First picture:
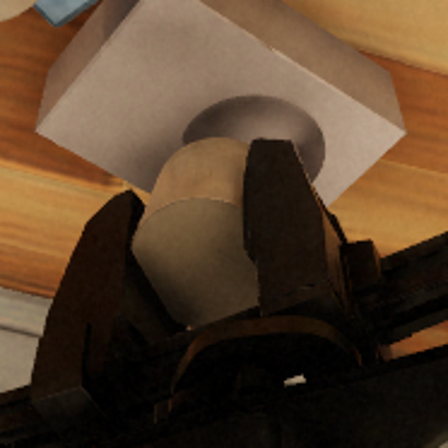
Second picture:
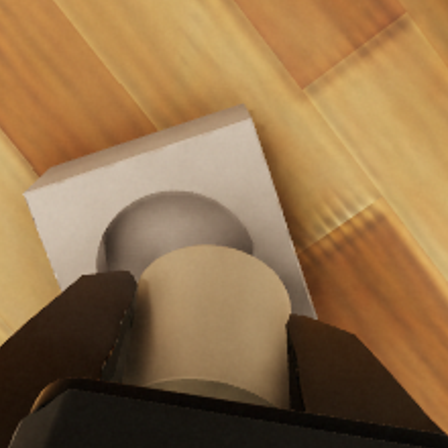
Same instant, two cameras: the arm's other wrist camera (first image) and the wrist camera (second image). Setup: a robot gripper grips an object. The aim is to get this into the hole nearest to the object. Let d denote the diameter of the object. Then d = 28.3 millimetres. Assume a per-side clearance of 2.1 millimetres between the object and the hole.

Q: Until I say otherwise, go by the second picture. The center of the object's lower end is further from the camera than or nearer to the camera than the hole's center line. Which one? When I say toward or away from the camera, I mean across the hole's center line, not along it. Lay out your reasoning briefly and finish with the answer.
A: The second picture: leading end at (210, 306), hole at (176, 268)
The first picture: leading end at (222, 198), hole at (252, 154)
Let g be the gap along the axis, d the offset away from the second picture's camera, and s the offset to the right in the second picture
s ≈ 6.9 mm
In the second picture it looks 5.8 mm out along the axis: 0.37 g + 0.92 d - 0.07 s = 5.8
In the first picture it looks 8.9 mm out along the axis: 0.64 g - 0.68 d + 0.36 s = 8.9
Solving: g = 12.1 mm, d = 2.0 mm
Answer: Further
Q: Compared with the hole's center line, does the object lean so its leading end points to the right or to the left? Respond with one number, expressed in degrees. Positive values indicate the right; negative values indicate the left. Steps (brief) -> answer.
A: Leading end at (210, 306)
10 mm back along its center line: (208, 347)
If it were straight, that would be at (211, 332)
The difference has a component of 2.7 px to the left
At about 6.0 px/mm, that's 2.7 / 6.0 = 0.4 mm
Its back end leans asin(0.4 / 10) = 2° that way, so its leading end points to the right
Answer: 2
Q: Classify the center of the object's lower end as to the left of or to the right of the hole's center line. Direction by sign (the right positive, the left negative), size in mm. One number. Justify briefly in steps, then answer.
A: Leading end at (210, 306), hole at (176, 268)
Gap along the axis ≈ 12.0 mm
Pushed straight in, it lands at (210, 279)
Its miss has a component of 34.4 px to the right
Scale that way ≈ 4.99 px/mm
Offset = 34.4 / 4.99 = 6.9 mm
Answer: 6.9
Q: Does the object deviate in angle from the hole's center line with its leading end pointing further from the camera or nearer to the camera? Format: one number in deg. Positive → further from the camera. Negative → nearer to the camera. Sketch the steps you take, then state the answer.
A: Leading end at (210, 306)
10 mm back along its center line: (208, 347)
If it were straight, that would be at (211, 332)
The difference has a component of 16.8 px further from the camera
At about 5.51 px/mm, that's 16.8 / 5.51 = 3.0 mm
Its back end leans asin(3.0 / 10) = 17° that way, so its leading end points nearer to the camera
Answer: -17
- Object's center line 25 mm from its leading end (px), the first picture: (207, 255)
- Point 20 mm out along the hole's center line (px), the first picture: (256, 216)
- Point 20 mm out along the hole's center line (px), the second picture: (171, 313)
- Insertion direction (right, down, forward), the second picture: [0.09, -0.18, 0.98]
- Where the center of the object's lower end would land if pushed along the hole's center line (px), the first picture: (221, 161)
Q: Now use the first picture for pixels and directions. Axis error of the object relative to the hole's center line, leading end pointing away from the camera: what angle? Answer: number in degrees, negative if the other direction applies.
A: 17
